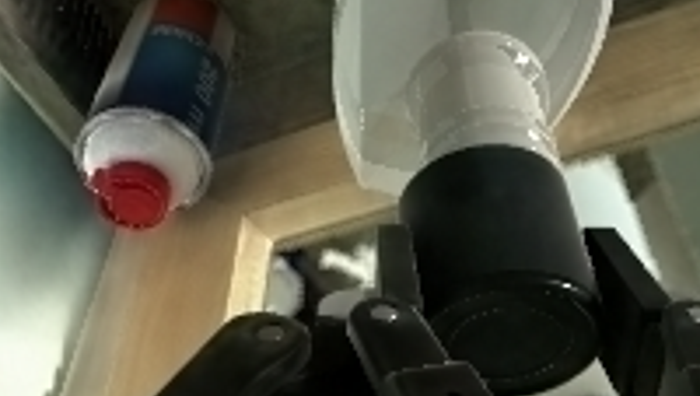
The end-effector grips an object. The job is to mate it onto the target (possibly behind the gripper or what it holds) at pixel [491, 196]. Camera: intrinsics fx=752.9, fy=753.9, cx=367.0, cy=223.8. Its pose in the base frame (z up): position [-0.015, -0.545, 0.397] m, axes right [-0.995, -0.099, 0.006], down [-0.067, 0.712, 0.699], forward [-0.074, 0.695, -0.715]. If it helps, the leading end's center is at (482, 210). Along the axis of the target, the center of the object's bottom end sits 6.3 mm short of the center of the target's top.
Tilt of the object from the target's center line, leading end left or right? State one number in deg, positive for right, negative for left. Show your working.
Leading end at (482, 210)
30 mm back along its center line: (499, 306)
If it were straight, that would be at (498, 307)
The difference has a component of 1.1 px right
At about 4.75 px/mm, that's 1.1 / 4.75 = 0.2 mm
Its tail end leans asin(0.2 / 30) = 0° that way
So: 0

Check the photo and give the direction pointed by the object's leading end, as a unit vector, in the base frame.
[0.01, 0.01, -1.00]

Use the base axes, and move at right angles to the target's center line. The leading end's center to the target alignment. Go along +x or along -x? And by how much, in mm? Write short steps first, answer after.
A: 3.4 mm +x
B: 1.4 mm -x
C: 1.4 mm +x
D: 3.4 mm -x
Move right ≈ 2.9 mm, along [-0.94, -0.33, 0.00]
Move to the far side ≈ 2.1 mm, along [-0.33, 0.94, 0.00]
x: 2.9 × -0.94 + 2.1 × -0.33 = -3.4 mm
So: D

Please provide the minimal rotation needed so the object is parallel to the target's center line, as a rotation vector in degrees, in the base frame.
[0, 0, 0]

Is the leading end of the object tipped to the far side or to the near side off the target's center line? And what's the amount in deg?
0 deg

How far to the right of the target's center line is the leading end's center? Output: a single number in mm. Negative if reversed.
-2.9

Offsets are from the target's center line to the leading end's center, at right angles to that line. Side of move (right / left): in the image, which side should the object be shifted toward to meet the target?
Right

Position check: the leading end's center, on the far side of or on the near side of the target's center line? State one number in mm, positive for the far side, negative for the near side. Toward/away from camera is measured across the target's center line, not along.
-2.1

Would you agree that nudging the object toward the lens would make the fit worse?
Yes
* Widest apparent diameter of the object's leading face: 174 px
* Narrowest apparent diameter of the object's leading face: 123 px
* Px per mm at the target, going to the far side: 2.9
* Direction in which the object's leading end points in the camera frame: [-0.01, -0.69, 0.72]
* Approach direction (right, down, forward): [-0.01, -0.70, 0.71]
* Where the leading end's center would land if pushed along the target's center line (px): (479, 193)
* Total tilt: 1 deg
